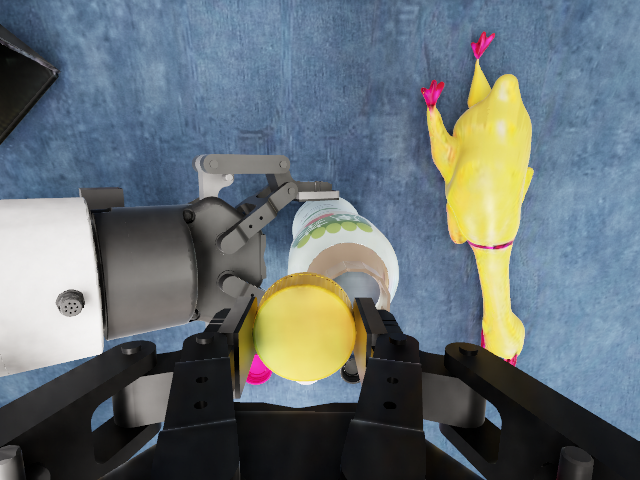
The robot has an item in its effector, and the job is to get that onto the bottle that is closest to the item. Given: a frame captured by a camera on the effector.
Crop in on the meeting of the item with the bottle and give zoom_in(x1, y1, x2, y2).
zoom_in(110, 160, 400, 450)
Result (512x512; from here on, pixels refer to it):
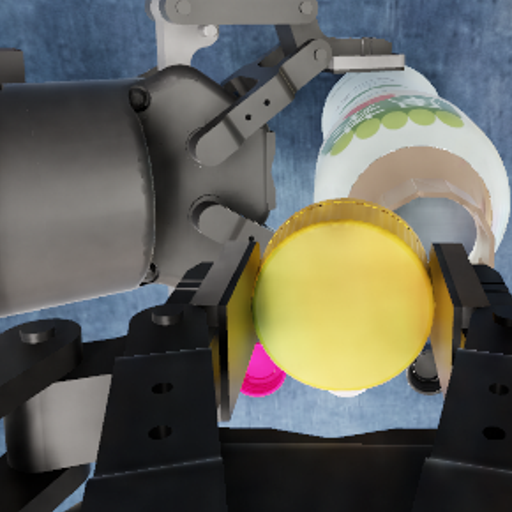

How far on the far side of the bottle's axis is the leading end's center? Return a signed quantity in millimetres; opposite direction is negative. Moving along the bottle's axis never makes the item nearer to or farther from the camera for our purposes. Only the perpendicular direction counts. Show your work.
Leading end at (345, 278), bottle at (431, 253)
Gap along the axis ≈ 15.2 mm
Pushed straight on, it lands at (343, 255)
Its miss has a component of 20.4 px towards the camera
Scale that way ≈ 3.72 px/mm
Offset = 20.4 / 3.72 = 5.5 mm
So: -5.5

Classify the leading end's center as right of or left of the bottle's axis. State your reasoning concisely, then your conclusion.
Leading end at (345, 278), bottle at (431, 253)
Gap along the axis ≈ 15.2 mm
Pushed straight on, it lands at (343, 255)
Its miss has a component of 85.8 px left
Scale that way ≈ 3.93 px/mm
Offset = 85.8 / 3.93 = 21.8 mm
So: Left

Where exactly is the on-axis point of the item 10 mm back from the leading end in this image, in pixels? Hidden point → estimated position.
(344, 296)

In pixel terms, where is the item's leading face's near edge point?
(324, 199)

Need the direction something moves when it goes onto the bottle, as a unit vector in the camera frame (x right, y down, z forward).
[-0.07, -0.19, 0.98]

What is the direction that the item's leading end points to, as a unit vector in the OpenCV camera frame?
[-0.01, -0.18, 0.98]

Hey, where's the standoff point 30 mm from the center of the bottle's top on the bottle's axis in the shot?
(453, 303)

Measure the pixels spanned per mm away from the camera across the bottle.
3.7

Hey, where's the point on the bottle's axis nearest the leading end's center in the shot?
(441, 276)
